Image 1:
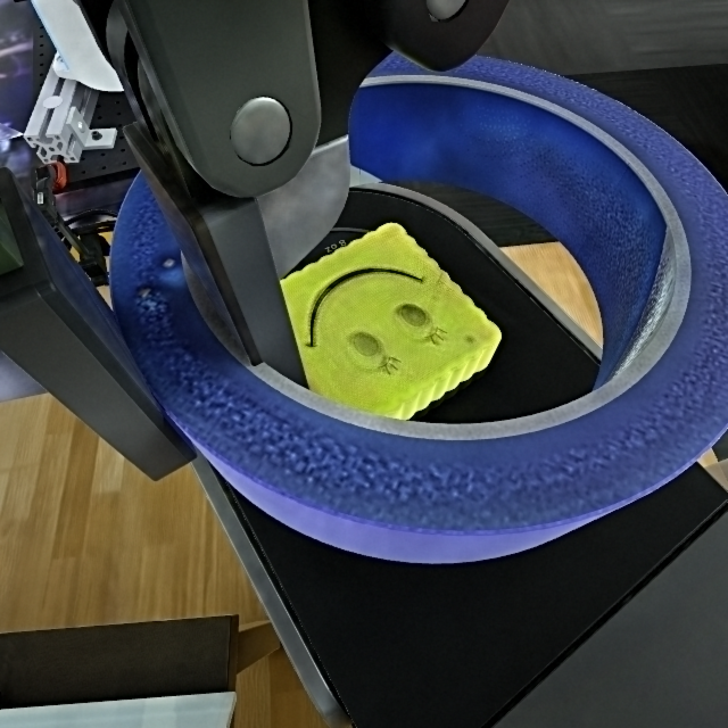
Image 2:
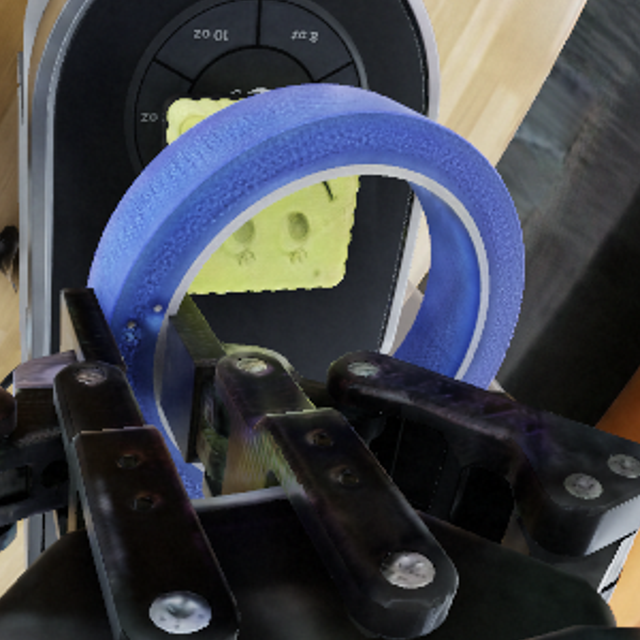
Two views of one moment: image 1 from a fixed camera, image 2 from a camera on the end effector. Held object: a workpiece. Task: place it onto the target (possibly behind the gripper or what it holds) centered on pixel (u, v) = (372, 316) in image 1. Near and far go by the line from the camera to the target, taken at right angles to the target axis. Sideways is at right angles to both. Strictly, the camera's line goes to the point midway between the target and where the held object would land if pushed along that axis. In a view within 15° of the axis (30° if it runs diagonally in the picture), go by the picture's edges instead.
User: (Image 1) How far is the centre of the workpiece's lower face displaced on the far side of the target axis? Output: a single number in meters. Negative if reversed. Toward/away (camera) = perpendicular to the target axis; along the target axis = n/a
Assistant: -0.0092

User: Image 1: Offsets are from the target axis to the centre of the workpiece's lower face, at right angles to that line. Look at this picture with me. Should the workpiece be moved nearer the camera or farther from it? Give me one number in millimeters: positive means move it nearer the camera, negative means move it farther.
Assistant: -9.2 mm

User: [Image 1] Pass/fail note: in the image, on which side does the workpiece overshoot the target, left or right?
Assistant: Right

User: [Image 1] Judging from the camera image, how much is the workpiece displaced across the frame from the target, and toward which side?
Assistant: 9.7 mm toward the right

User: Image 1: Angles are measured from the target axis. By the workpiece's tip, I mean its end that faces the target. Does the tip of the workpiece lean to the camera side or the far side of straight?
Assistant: It leans to the camera side, by 4°.

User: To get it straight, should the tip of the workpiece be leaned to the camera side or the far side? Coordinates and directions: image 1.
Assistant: Lean it 4° to the far side.

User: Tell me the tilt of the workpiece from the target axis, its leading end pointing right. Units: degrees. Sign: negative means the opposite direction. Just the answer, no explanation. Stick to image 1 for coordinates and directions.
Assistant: -1
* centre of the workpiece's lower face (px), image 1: [415, 300]
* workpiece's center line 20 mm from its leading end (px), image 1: [427, 227]
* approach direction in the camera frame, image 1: [0.01, 0.45, 0.89]
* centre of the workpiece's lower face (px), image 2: [294, 295]
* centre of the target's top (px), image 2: [268, 208]
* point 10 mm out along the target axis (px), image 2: [280, 224]
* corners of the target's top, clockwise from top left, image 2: [178, 114], [370, 113], [343, 288], [165, 297]
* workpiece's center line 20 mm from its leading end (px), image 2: [326, 335]
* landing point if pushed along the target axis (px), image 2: [268, 253]
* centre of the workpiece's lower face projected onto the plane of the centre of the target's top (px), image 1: [407, 349]

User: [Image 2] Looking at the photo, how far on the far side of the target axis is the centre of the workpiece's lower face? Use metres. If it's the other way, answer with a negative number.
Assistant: +0.0115

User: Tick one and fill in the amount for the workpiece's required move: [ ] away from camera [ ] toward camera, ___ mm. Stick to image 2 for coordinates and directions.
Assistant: Toward camera, 11.5 mm
